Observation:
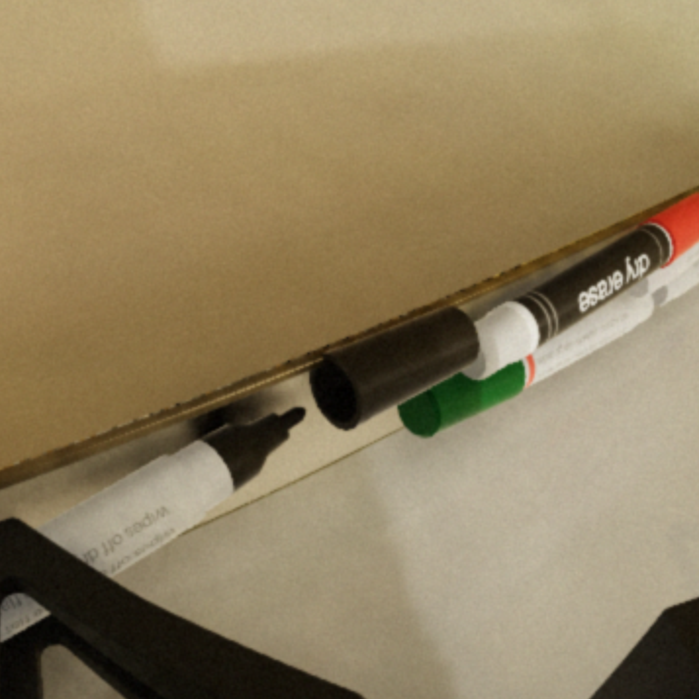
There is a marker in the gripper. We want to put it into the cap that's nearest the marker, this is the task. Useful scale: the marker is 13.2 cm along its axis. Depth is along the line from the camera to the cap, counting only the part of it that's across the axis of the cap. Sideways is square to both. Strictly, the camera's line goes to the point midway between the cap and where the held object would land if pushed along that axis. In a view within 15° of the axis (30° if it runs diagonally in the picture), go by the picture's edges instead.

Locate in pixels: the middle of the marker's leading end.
[303, 410]
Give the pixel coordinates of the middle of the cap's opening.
[334, 392]
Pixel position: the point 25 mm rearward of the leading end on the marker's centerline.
[219, 464]
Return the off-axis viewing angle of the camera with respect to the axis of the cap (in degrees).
57
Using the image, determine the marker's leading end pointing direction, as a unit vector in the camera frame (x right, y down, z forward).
[0.78, -0.37, 0.50]
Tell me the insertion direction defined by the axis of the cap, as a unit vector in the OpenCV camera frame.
[0.85, -0.26, 0.45]
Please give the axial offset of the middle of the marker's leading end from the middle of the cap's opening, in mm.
1.3
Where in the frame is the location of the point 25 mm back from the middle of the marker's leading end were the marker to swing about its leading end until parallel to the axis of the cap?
[210, 450]
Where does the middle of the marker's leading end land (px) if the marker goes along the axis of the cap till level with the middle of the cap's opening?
[308, 408]
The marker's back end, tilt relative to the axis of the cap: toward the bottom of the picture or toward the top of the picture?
down
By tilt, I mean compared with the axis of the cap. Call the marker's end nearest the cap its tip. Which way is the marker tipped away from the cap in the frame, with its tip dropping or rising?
rising
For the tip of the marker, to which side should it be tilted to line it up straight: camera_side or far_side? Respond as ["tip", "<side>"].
["tip", "camera_side"]
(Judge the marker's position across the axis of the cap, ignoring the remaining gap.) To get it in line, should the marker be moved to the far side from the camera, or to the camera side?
To the camera side, 12.7 mm.
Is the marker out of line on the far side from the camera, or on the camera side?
On the far side from the camera, 12.7 mm.
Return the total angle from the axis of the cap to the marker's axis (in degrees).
8
